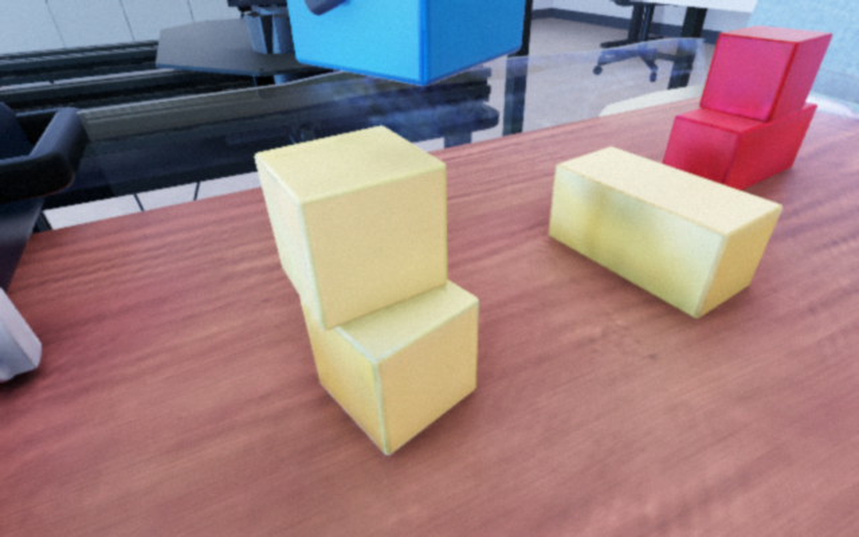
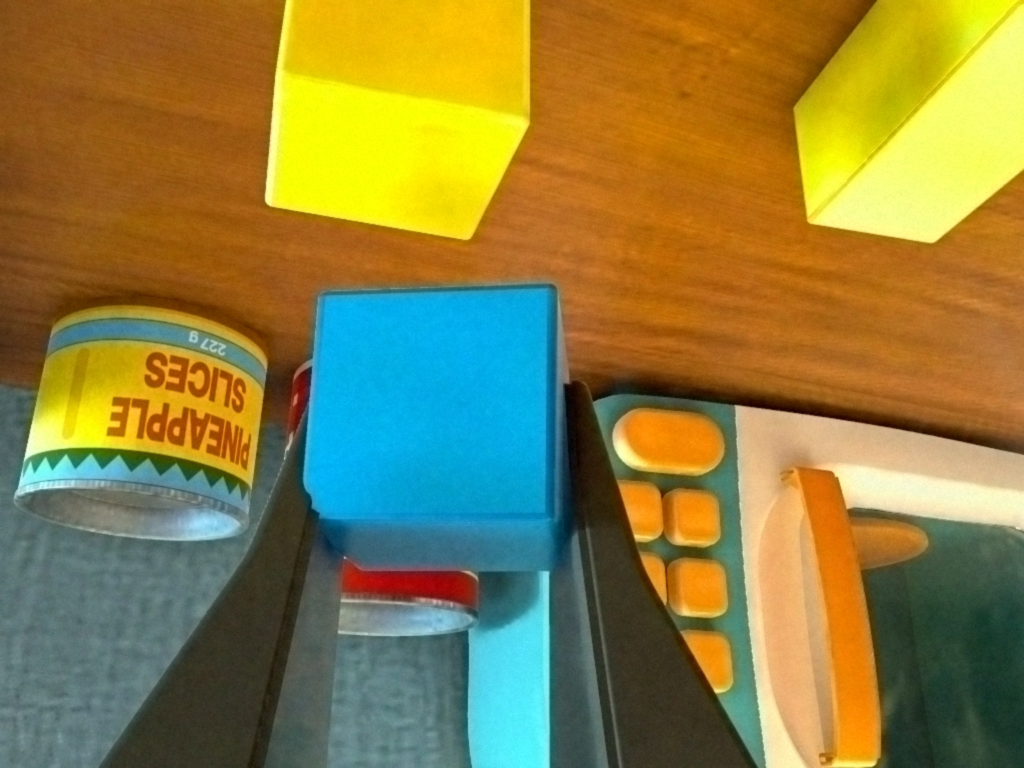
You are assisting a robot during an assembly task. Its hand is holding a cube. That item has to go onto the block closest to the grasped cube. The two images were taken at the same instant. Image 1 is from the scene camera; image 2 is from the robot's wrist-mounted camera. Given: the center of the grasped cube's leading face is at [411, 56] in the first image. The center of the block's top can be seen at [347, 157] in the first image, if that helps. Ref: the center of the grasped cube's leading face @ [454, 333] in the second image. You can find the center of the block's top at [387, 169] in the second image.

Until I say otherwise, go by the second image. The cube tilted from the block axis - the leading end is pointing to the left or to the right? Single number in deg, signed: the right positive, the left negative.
0

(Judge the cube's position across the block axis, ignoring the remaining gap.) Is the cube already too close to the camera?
No

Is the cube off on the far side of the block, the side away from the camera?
Yes

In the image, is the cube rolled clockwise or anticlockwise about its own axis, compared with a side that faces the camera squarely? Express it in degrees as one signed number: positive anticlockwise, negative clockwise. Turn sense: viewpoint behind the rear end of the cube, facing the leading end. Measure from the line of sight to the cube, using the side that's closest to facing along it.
10

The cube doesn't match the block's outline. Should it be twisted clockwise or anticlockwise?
clockwise

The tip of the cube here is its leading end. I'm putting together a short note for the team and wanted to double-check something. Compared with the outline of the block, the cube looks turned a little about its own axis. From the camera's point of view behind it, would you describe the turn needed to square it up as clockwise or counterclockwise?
Clockwise

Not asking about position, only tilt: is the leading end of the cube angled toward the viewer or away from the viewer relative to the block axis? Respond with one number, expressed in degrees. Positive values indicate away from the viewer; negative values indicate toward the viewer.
-2

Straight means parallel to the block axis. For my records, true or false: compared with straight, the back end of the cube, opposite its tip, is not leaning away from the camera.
False

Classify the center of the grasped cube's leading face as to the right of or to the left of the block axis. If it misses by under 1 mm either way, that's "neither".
right

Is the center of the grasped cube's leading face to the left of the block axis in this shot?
no

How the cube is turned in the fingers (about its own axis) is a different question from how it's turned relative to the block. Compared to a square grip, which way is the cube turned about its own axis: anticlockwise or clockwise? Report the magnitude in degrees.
10 deg anticlockwise

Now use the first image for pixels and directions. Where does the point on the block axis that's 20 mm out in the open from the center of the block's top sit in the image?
[332, 49]

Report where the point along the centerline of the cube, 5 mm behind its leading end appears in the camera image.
[410, 25]

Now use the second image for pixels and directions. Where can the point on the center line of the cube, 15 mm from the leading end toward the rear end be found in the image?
[448, 439]

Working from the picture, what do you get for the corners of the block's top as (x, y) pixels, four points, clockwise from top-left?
[274, 72], [532, 123], [474, 244], [262, 209]

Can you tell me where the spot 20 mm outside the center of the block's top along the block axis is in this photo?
[376, 303]

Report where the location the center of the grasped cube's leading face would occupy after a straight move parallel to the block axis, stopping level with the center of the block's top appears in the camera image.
[459, 216]

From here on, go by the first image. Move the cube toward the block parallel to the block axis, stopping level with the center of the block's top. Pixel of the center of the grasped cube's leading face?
[416, 156]
